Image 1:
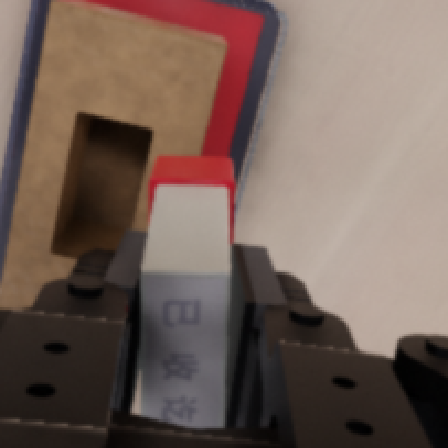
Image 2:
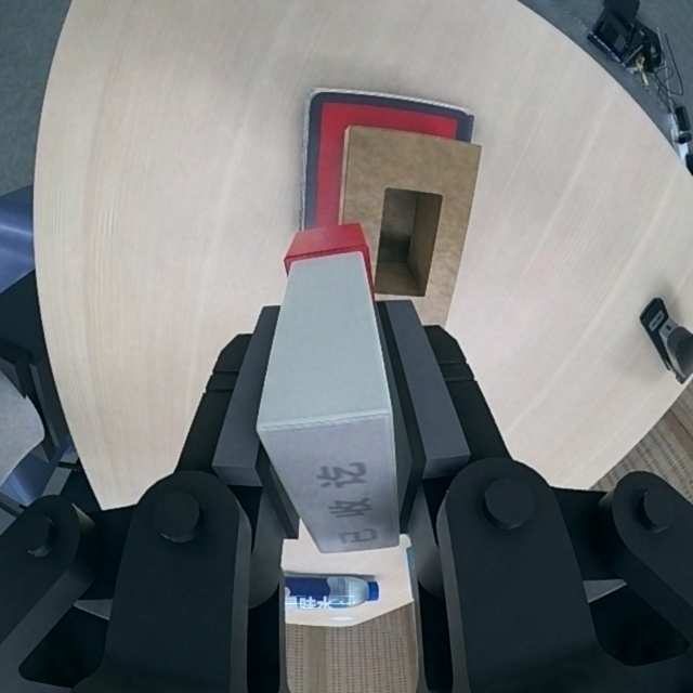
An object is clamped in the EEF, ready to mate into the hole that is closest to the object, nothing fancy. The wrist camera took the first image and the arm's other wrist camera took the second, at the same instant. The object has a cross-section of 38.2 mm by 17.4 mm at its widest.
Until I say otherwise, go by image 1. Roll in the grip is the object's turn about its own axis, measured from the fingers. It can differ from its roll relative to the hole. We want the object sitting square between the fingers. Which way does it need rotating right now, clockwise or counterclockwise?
It needs rotating clockwise, by 6°.

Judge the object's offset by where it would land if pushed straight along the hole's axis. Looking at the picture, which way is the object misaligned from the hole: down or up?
Down

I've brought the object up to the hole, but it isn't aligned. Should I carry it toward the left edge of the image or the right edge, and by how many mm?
The left edge, 26 mm

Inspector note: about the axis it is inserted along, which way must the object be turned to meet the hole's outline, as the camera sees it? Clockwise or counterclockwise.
clockwise

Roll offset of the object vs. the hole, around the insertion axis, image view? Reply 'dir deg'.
ccw 12
